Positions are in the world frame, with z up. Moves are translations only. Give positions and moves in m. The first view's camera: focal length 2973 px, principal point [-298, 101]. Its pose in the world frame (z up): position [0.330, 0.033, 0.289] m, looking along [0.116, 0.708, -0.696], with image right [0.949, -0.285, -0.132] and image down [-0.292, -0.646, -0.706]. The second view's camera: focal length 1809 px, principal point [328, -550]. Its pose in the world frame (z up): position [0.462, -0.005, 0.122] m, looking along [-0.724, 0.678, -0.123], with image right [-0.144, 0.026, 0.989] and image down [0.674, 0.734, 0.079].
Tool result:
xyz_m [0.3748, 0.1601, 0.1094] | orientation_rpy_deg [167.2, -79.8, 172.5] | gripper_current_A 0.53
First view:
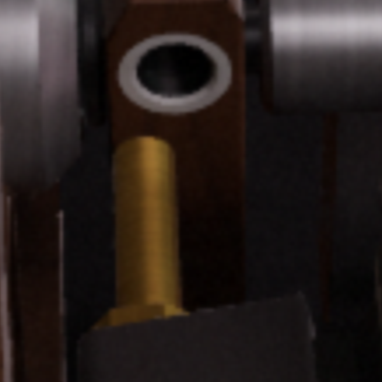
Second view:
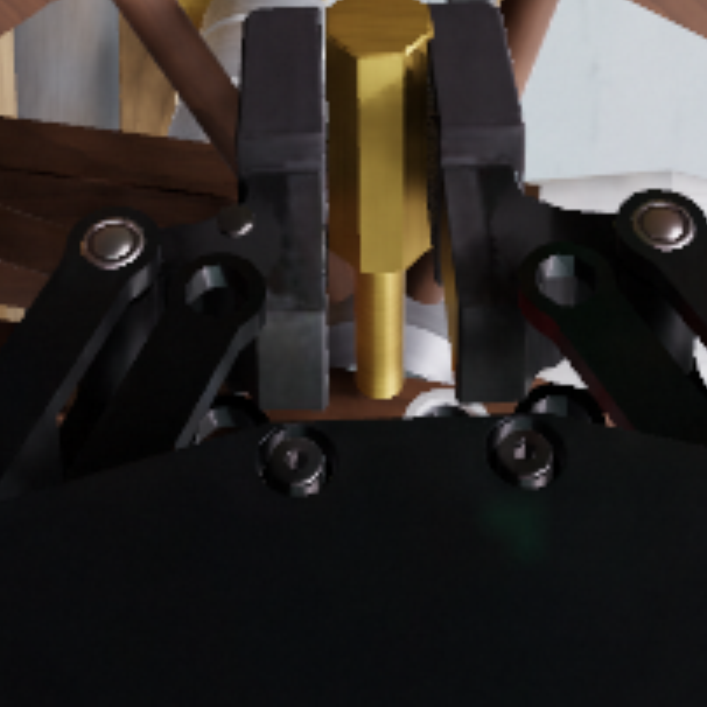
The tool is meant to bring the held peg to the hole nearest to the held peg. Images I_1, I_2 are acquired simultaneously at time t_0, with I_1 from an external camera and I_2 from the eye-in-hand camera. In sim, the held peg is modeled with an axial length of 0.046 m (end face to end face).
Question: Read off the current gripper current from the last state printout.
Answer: 0.53 A
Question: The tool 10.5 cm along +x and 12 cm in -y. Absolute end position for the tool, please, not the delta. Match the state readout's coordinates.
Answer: [0.4798, 0.0401, 0.1094]
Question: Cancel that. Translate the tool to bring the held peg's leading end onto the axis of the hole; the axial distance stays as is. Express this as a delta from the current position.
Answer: [0.0025, -0.0012, 0.0072]
